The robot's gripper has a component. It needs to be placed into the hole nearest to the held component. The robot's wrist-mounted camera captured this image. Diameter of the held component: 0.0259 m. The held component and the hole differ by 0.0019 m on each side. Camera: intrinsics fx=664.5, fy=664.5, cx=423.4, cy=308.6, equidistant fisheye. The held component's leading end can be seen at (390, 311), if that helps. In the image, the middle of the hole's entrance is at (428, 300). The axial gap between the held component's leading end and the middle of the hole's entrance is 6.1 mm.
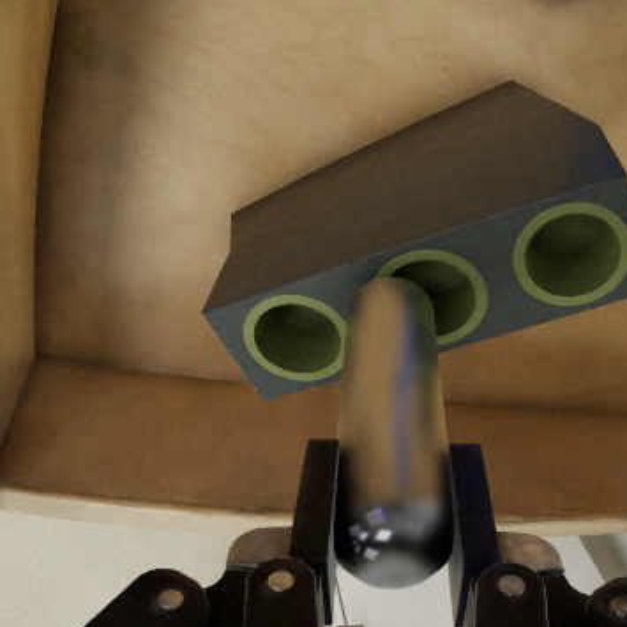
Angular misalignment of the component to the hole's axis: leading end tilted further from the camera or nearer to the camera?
Further
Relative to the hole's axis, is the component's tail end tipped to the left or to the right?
Right
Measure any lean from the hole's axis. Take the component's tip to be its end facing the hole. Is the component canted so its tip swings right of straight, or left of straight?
Left
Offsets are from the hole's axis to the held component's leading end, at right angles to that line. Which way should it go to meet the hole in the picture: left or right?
Right
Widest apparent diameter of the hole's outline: 95 px
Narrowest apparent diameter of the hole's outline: 77 px
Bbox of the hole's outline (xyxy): [381, 260, 476, 337]
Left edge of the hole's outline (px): (380, 297)
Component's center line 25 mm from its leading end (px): (391, 361)
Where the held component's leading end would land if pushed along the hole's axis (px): (391, 299)
